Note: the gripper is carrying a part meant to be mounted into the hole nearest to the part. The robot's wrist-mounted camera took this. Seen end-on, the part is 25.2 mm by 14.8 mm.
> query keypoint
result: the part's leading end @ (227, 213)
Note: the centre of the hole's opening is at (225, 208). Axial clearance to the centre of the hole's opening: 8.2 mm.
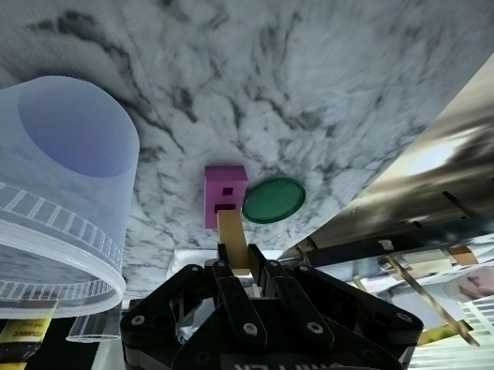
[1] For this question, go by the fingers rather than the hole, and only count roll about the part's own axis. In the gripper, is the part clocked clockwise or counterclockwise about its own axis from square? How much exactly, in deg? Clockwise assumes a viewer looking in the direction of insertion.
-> 1.3° counterclockwise
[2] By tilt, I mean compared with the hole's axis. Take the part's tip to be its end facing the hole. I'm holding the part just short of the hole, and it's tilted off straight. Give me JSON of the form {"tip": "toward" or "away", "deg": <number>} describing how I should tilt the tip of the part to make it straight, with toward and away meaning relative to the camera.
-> {"tip": "toward", "deg": 3.4}
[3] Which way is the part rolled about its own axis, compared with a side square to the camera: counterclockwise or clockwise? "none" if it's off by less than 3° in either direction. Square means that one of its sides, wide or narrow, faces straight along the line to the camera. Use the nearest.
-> Clockwise
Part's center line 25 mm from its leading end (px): (230, 230)
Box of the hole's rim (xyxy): [214, 203, 236, 213]
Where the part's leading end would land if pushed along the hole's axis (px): (226, 208)
